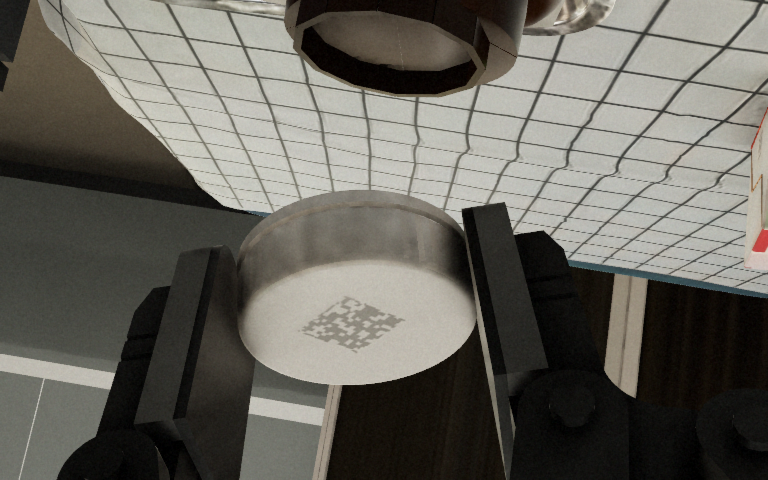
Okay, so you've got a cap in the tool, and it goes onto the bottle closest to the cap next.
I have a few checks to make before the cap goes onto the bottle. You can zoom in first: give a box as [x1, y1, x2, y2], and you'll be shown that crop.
[80, 0, 540, 460]
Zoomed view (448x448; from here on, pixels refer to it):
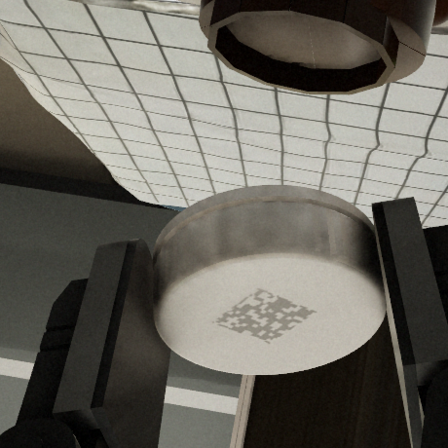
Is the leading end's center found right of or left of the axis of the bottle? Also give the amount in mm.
Right, 0.6 mm
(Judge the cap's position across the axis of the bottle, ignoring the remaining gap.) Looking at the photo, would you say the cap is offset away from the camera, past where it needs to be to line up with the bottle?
Yes
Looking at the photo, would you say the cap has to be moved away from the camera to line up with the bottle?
No
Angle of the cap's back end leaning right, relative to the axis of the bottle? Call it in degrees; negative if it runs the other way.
+11
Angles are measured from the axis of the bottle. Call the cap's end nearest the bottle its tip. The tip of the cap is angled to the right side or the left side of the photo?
It is angled to the left side.
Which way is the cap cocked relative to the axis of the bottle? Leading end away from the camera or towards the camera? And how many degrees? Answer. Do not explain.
Away, 27°
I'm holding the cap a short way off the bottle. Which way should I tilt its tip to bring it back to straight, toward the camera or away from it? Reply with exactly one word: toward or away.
toward
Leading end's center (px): [267, 258]
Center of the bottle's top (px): [299, 56]
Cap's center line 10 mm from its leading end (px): [270, 307]
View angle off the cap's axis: 54°
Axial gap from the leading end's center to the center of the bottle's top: 35.0 mm
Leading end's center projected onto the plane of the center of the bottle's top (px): [300, 69]
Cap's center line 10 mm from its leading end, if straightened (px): [257, 315]
